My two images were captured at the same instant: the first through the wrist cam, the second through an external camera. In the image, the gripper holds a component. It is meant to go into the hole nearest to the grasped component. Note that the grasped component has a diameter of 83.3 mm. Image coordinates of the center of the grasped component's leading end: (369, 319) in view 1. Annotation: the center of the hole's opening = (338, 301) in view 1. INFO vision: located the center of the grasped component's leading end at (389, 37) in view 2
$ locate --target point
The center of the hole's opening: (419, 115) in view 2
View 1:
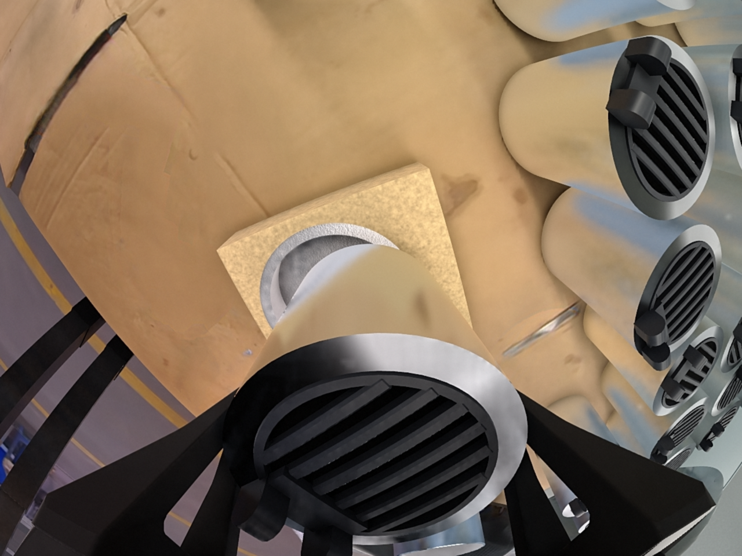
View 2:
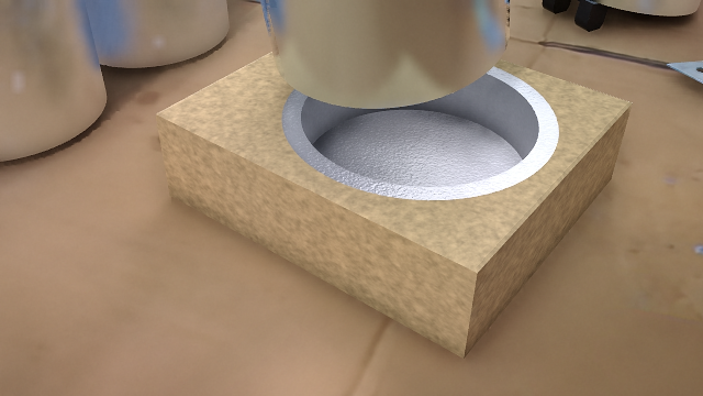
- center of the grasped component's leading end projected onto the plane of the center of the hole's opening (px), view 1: (368, 299)
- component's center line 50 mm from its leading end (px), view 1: (371, 365)

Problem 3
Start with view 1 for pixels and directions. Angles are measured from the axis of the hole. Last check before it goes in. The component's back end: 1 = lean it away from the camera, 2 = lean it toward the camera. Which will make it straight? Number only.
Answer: 1
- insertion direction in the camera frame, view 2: [-0.01, 0.79, 0.62]
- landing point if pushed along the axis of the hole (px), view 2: (387, 93)

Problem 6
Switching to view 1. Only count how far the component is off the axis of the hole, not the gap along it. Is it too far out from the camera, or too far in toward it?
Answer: Too far in toward the camera, 2.3 mm.

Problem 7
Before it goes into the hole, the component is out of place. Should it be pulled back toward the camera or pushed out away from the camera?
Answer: Pushed out
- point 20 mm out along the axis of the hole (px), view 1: (336, 318)
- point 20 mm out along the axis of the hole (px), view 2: (422, 65)
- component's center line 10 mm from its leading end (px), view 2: (387, 12)
